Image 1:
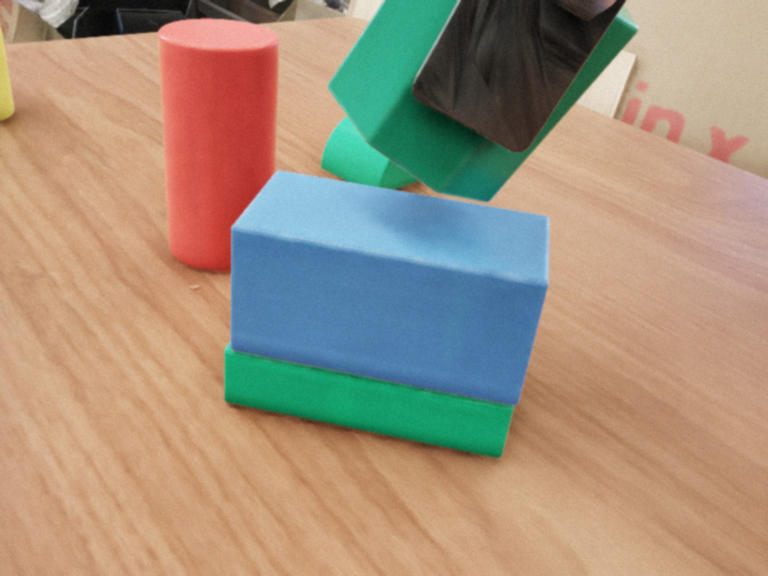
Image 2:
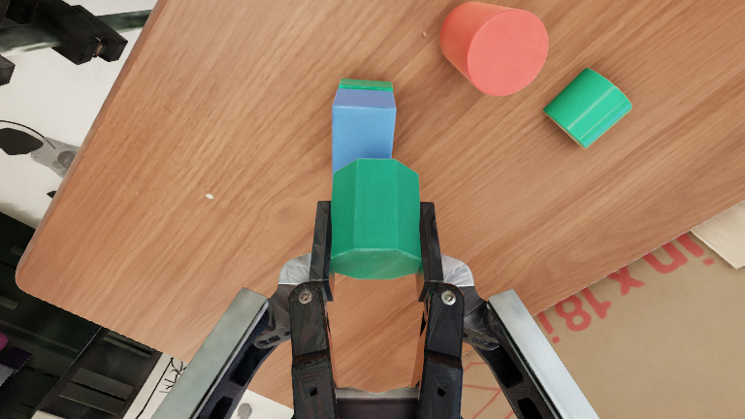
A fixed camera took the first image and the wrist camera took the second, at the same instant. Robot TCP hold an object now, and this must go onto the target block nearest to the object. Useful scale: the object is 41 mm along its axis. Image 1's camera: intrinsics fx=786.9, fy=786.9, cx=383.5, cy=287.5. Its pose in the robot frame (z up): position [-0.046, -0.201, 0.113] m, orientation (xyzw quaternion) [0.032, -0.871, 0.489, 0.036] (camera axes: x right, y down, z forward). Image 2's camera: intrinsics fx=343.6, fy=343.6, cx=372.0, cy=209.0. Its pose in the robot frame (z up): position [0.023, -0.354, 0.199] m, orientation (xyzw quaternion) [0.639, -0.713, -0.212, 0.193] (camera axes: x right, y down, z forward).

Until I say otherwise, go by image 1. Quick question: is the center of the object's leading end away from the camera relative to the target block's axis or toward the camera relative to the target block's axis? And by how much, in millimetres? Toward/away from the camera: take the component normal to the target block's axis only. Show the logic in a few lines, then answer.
Image 1: leading end at (413, 133), target block at (399, 219)
Image 2: leading end at (375, 182), target block at (361, 166)
Let g be the gap along the axis, d the offset away from image 1's camera, and s the offset to the right in image 1
s ≈ 0.8 mm
In image 1 it looks 16.9 mm out along the axis: 0.9 g + 0.44 d = 16.9
In image 2 it looks 6.9 mm across the axis (right is positive): 0.99 d + 0.12 s = 6.9
Solving: g = 15.4 mm, d = 6.9 mm
Answer: Away, 6.9 mm
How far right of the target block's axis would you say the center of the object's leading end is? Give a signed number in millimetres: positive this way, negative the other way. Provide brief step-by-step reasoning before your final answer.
Leading end at (413, 133), target block at (399, 219)
Gap along the axis ≈ 15.4 mm
Pushed straight on, it lands at (404, 205)
Its miss has a component of 3.8 px right
Scale that way ≈ 4.98 px/mm
Offset = 3.8 / 4.98 = 0.8 mm
Answer: 0.8
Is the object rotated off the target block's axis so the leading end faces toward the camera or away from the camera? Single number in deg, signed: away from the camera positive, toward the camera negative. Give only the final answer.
2
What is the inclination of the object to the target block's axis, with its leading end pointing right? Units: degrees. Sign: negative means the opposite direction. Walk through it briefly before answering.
Leading end at (413, 133)
10 mm back along its center line: (444, 93)
If it were straight, that would be at (419, 83)
The difference has a component of 25.7 px right
At about 5.32 px/mm, that's 25.7 / 5.32 = 4.8 mm
Its rear end leans asin(4.8 / 10) = 29° that way, so its leading end points left
Answer: -29
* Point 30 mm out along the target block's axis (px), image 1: (416, 68)
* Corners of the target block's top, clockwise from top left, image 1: (276, 167), (551, 214), (550, 283), (227, 225)
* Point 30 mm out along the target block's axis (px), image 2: (359, 197)
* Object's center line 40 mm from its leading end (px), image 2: (375, 265)
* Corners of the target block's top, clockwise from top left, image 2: (331, 104), (397, 108), (385, 217), (331, 214)
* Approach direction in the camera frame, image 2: [0.00, -0.55, 0.84]
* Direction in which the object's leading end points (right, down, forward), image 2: [0.00, -0.89, 0.46]
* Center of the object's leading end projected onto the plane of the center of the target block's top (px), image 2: (375, 167)
